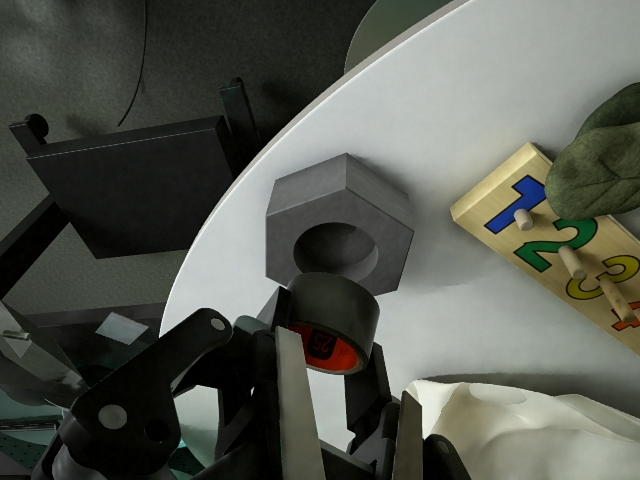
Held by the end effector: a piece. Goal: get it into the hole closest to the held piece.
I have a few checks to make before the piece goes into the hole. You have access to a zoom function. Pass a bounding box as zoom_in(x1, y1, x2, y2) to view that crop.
zoom_in(210, 150, 450, 390)
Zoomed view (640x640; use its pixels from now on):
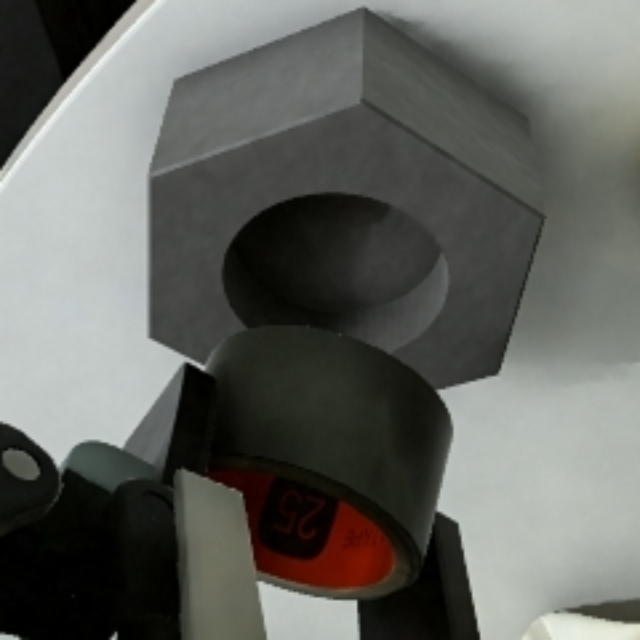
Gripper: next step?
Tilt the piece's rear end 13.1 degrees right and 9.3 degrees closer to the camera, pivoting on its leading end. Move the piece 2.6 mm farther from the camera. Then slide it straight in.
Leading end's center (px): [327, 404]
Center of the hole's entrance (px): [334, 282]
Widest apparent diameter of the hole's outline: 226 px
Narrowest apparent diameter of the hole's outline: 168 px
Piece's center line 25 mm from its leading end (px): [286, 527]
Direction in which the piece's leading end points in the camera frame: [0.29, -0.72, 0.63]
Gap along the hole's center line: 35.9 mm
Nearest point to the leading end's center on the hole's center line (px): [327, 414]
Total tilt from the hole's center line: 16.0 degrees
